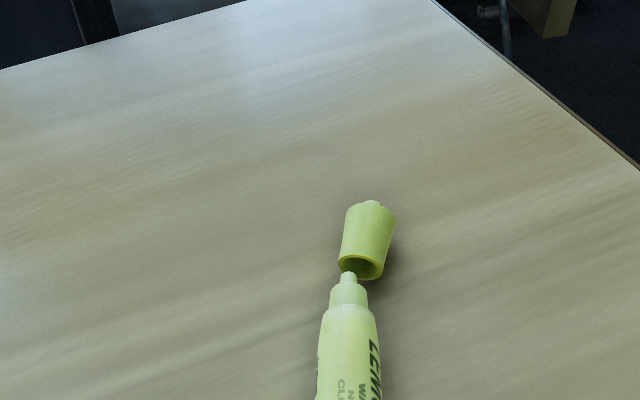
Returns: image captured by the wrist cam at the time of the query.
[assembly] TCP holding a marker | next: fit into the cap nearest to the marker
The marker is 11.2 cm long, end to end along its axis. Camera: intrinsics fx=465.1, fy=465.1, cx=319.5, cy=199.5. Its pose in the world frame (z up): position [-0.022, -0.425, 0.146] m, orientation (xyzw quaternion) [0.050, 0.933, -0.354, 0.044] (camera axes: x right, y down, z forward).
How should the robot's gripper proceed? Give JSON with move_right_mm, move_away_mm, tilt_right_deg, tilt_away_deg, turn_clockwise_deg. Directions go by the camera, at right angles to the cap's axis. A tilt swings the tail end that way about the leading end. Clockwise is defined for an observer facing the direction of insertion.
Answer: {"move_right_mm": 3.4, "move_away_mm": 2.2, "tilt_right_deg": -10, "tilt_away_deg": 11, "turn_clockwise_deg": 0}
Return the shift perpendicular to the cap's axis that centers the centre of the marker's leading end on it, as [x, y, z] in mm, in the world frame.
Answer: [-2.8, 0.9, -2.8]
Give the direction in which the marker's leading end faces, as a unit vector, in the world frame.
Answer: [-0.09, -0.98, -0.15]
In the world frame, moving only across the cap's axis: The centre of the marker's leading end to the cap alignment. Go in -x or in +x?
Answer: -x
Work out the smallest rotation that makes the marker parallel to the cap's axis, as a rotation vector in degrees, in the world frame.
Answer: [-8, 3, -12]
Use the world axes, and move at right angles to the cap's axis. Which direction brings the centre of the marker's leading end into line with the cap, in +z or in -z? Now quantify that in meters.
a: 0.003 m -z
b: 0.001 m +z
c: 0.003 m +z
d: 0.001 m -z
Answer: a
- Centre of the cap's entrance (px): (359, 268)
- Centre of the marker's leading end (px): (348, 272)
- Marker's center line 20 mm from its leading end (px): (348, 322)
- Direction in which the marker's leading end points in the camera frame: [0.05, -0.64, 0.76]
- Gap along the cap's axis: 0.004 m
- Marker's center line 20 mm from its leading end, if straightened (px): (335, 326)
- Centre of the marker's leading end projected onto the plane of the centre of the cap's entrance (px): (350, 262)
